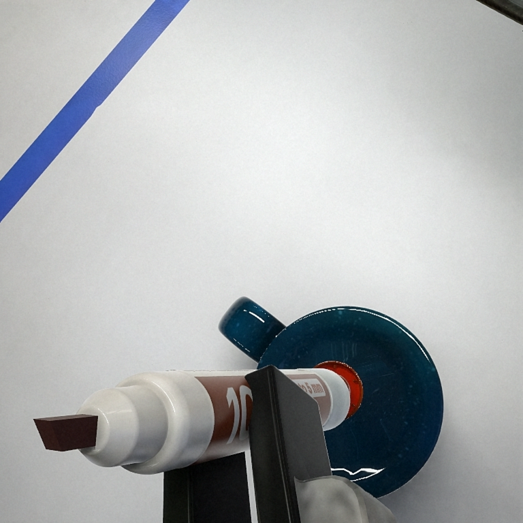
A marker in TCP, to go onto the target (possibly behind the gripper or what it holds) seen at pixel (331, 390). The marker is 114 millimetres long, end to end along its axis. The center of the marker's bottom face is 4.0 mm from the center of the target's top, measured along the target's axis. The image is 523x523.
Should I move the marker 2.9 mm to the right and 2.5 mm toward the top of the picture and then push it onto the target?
No. Tilt the marker's rear end 16° to the right and 3° toward the top of the picture, pivoting on its leading end. Then make that move, and push it straight on.
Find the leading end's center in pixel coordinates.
(321, 399)
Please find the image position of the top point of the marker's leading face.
(320, 368)
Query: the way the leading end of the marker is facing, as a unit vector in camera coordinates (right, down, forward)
[0.42, 0.15, 0.89]
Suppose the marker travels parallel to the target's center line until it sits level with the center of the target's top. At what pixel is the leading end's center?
(322, 399)
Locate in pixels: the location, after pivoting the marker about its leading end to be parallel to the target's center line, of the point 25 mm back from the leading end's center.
(315, 397)
